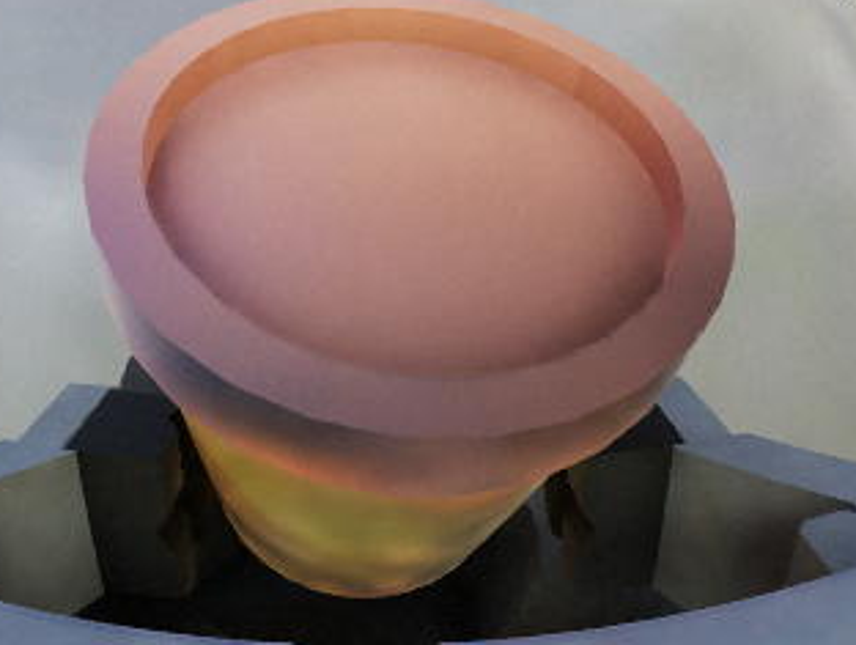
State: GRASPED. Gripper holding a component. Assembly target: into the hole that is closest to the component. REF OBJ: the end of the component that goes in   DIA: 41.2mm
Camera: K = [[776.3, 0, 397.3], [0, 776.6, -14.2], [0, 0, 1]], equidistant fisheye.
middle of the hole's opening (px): (351,522)

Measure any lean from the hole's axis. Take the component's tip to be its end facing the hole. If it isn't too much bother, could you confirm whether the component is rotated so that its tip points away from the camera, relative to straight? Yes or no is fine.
Yes

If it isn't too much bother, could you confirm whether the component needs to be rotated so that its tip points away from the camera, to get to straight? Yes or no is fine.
No
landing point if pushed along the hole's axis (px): (354,499)
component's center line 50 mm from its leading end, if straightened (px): (419,96)
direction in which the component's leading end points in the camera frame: [-0.12, 0.88, 0.46]
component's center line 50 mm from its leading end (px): (412,186)
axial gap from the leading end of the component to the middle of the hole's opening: 5.5 mm
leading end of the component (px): (359,471)

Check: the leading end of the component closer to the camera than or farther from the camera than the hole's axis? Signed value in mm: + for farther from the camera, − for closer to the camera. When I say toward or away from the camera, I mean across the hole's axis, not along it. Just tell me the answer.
+4.2

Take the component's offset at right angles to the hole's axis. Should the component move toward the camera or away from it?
toward
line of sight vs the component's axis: 27°
